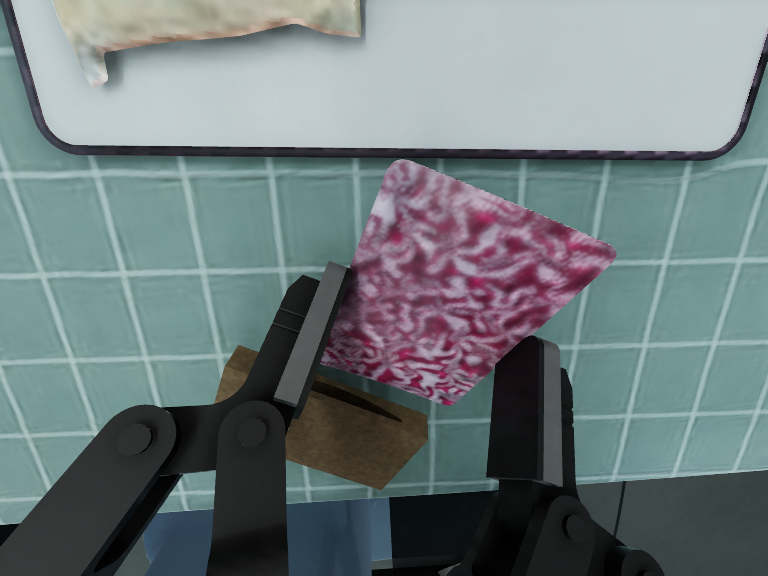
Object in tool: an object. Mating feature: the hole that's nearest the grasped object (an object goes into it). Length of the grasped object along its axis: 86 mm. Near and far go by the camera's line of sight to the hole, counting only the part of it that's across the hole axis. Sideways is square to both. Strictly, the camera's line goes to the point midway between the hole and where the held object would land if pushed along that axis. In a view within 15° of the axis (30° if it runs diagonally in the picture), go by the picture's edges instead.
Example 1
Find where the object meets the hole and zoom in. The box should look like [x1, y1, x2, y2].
[240, 80, 700, 540]
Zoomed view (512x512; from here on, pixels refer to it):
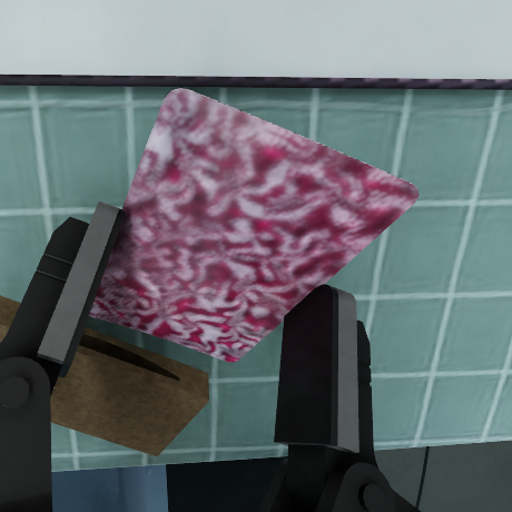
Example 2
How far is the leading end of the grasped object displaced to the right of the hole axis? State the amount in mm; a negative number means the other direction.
14.6
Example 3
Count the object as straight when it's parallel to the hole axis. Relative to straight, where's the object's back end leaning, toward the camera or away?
It's leaning toward the camera.
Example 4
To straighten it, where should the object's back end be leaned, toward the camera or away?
It should be leaned away from the camera.
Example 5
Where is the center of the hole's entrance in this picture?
(104, 347)
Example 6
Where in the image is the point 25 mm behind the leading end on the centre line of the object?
(187, 300)
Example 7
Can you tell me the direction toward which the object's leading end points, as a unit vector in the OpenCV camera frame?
[-0.33, 0.64, 0.69]
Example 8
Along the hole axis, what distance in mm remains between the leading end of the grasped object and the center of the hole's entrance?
14.9 mm
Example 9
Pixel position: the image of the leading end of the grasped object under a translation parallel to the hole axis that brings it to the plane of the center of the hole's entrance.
(142, 362)
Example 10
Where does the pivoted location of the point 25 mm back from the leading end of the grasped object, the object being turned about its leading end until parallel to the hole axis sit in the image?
(192, 290)
